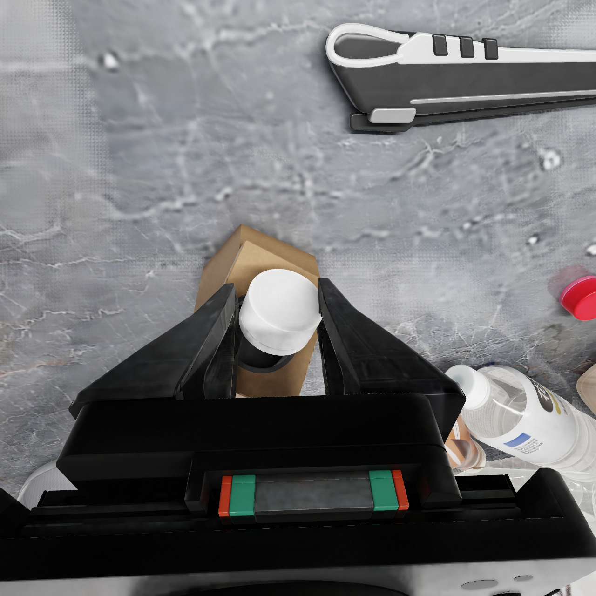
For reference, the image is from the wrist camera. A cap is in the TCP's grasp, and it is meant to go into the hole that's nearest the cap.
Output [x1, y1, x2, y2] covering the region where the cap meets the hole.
[190, 240, 340, 390]
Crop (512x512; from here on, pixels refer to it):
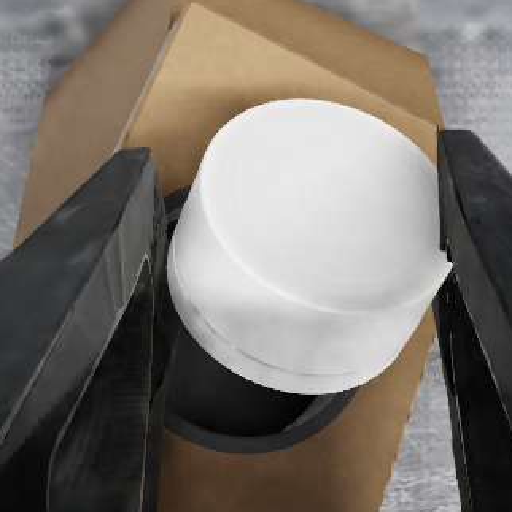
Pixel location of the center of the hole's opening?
(244, 311)
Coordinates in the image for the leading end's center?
(292, 282)
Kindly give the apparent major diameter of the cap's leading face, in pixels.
255
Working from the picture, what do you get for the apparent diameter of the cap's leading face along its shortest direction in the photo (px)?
201
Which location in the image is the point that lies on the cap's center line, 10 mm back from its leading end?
(316, 234)
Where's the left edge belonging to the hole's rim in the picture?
(120, 301)
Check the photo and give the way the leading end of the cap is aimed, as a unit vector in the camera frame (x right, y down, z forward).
[-0.32, 0.60, 0.73]
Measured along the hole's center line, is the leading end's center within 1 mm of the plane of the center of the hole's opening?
No
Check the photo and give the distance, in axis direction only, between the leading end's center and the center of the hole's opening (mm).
19.4
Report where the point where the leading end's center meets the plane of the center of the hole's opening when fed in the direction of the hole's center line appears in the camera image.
(246, 314)
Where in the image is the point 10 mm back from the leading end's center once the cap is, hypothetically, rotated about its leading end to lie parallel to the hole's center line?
(321, 262)
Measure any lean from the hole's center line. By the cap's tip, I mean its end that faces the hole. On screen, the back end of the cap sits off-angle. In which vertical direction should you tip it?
Down
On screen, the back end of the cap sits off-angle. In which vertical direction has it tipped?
Up
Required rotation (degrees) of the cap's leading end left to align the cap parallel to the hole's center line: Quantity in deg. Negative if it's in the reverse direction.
2
